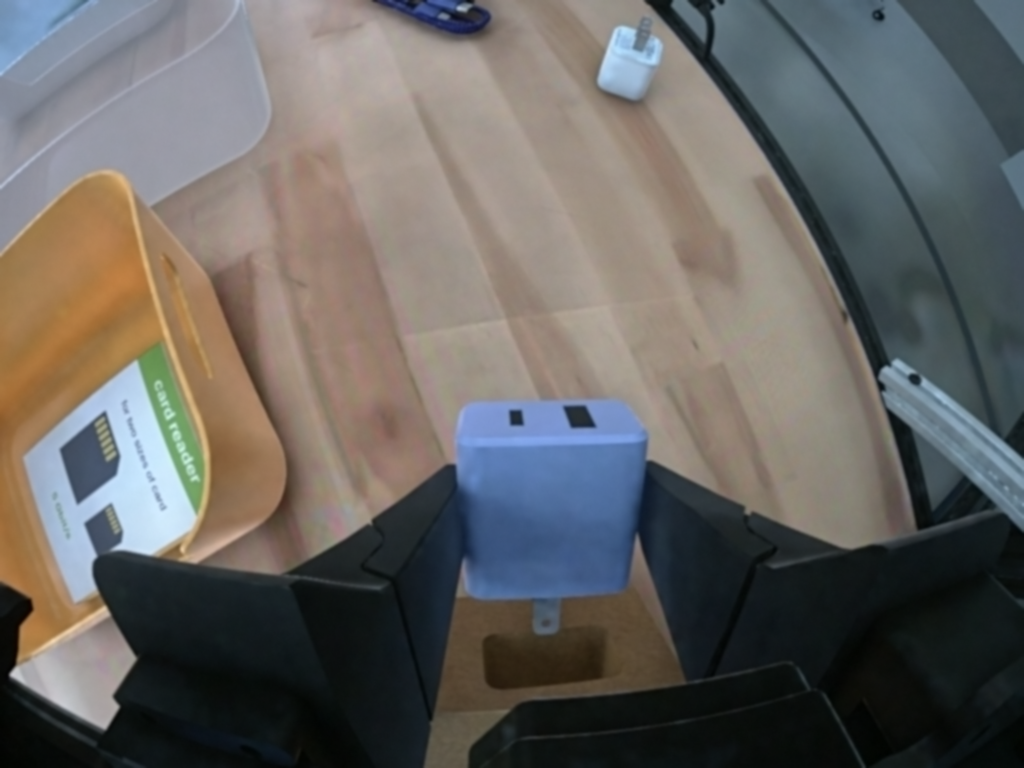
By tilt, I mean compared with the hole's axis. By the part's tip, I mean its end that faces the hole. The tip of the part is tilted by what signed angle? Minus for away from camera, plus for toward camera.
-6°
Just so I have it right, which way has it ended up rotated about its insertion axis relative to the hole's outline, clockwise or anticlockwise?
Clockwise
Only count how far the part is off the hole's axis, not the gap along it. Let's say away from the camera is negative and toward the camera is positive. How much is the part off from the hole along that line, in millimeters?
+5.7 mm
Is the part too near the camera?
Yes
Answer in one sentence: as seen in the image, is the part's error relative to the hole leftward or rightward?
Its error is leftward.
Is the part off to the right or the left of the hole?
It's off to the left.
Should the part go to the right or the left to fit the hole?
It should go to the right.
